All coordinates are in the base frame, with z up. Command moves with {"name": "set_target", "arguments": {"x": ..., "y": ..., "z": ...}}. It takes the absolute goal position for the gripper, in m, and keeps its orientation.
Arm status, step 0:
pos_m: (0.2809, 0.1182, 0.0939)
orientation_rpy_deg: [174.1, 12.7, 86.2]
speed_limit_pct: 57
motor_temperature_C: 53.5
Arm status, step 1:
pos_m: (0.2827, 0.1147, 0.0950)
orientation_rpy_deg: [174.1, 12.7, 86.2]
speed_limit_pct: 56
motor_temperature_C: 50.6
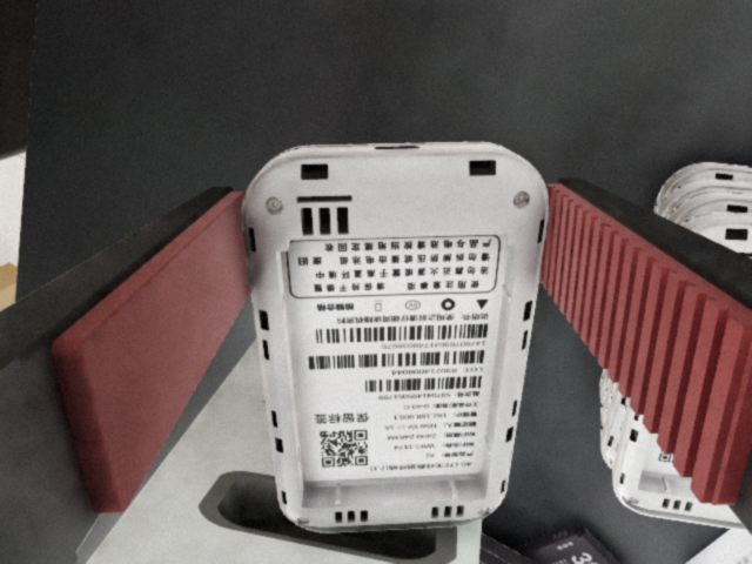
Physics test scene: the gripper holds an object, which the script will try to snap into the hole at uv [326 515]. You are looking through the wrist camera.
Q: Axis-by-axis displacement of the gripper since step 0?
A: (0.0018, -0.0035, 0.0011)
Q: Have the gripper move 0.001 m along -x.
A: {"name": "set_target", "arguments": {"x": 0.2817, "y": 0.1147, "z": 0.0950}}
